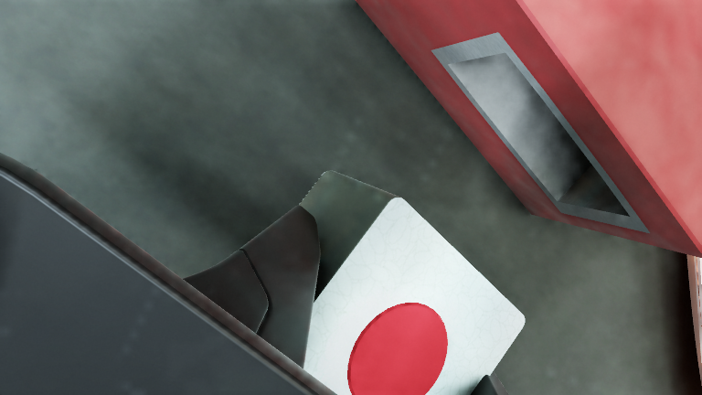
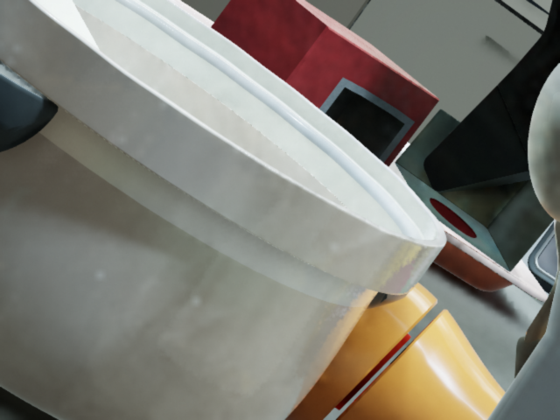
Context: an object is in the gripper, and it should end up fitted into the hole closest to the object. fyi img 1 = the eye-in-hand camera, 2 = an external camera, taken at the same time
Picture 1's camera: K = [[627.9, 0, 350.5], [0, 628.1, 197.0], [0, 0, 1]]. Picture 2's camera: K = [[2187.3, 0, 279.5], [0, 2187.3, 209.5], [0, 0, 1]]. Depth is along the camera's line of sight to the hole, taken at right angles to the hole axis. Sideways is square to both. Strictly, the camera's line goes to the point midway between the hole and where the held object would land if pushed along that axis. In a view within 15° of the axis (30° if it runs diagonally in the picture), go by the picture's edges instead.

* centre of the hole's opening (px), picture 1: [534, 137]
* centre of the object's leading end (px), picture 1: [429, 243]
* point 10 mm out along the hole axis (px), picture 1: [500, 172]
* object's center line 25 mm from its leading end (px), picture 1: [341, 363]
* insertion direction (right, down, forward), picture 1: [0.70, -0.70, 0.12]
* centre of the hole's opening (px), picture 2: [353, 135]
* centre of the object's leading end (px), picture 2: [430, 159]
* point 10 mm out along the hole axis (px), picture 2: [373, 152]
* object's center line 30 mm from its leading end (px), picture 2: [504, 211]
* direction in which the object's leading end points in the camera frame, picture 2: [-0.71, -0.54, 0.46]
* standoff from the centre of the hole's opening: 31.3 mm
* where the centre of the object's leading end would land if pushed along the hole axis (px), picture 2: [365, 105]
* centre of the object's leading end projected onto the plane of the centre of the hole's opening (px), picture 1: [550, 118]
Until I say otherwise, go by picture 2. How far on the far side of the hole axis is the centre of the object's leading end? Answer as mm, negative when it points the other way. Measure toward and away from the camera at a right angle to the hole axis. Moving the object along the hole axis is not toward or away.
-5.7
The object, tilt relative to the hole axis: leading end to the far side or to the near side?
near side
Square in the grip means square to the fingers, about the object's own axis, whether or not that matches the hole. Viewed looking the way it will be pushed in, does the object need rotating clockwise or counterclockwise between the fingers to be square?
counterclockwise
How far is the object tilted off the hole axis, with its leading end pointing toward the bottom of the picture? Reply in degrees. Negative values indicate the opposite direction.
+4
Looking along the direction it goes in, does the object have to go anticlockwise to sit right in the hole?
Yes
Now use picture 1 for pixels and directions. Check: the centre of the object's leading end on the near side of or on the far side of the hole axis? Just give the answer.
near side
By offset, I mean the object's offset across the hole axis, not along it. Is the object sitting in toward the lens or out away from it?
in
